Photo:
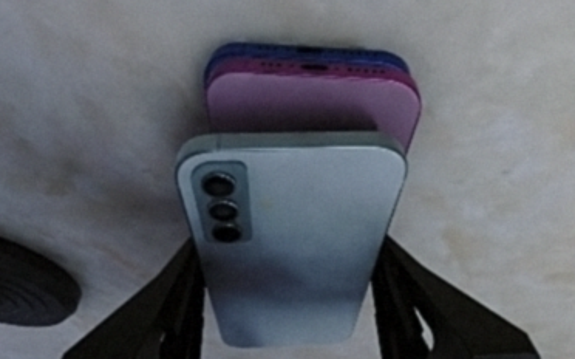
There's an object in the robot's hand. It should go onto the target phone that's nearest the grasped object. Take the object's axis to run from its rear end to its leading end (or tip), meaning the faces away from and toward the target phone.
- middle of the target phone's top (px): (302, 223)
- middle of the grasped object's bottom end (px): (288, 265)
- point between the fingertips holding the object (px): (287, 243)
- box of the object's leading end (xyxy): [169, 128, 411, 336]
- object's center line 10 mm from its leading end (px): (289, 285)
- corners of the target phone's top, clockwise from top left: (196, 66), (432, 81), (357, 304), (237, 294)
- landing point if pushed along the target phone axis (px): (291, 233)
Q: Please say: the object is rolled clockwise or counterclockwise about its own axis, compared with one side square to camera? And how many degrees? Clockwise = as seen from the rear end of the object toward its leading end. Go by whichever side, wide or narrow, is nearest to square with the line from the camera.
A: 3° clockwise
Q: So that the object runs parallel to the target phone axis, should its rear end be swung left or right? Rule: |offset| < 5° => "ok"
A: left
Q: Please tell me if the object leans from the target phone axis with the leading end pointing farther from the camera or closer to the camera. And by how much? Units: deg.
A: 1° farther
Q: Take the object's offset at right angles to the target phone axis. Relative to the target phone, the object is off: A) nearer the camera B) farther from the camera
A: B
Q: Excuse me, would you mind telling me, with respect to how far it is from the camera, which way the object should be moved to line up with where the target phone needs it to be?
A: Nearer the camera
